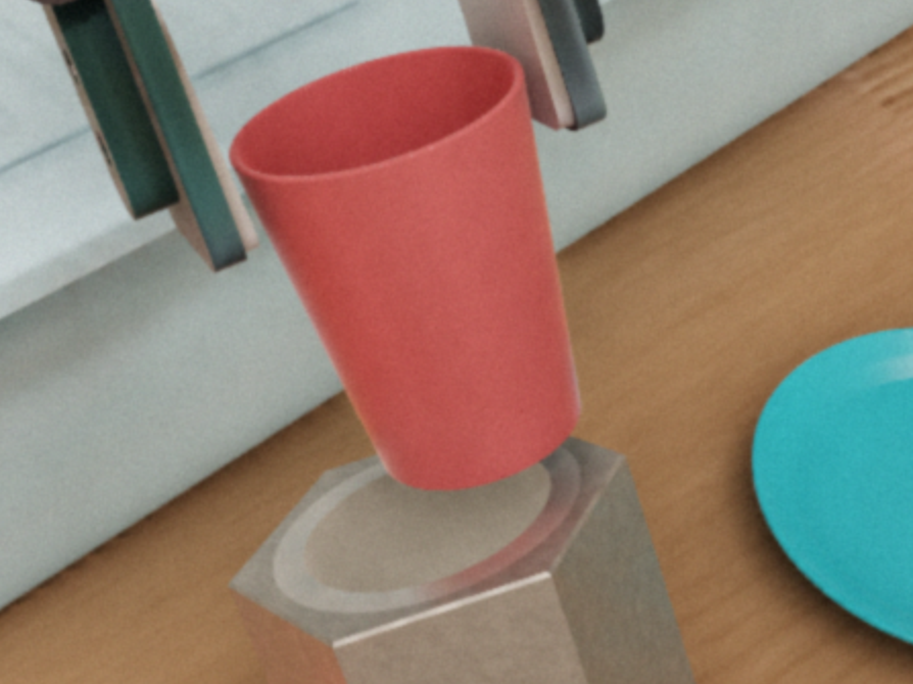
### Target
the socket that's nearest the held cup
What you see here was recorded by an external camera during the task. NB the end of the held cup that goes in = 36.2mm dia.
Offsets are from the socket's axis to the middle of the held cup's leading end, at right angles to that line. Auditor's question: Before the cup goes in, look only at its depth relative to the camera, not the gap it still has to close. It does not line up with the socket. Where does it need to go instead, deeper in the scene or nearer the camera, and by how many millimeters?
Nearer the camera, 7.4 mm
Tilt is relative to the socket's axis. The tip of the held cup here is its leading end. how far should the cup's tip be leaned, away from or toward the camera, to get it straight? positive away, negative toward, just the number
-4.7°
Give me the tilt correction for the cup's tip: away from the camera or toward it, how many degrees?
Toward the camera, 4.7°
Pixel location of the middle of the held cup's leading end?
(481, 429)
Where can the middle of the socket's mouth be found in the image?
(426, 516)
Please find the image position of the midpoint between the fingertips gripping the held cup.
(389, 182)
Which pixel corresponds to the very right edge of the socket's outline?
(548, 473)
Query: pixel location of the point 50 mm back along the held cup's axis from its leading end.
(382, 130)
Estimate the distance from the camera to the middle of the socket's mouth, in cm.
27.3 cm
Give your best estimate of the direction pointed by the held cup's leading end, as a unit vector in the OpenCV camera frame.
[0.23, 0.85, 0.47]
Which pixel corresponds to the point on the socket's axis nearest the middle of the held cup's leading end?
(412, 477)
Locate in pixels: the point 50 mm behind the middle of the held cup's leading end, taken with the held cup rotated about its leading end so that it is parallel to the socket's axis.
(376, 122)
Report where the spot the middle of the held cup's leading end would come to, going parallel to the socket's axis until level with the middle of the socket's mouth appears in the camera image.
(494, 468)
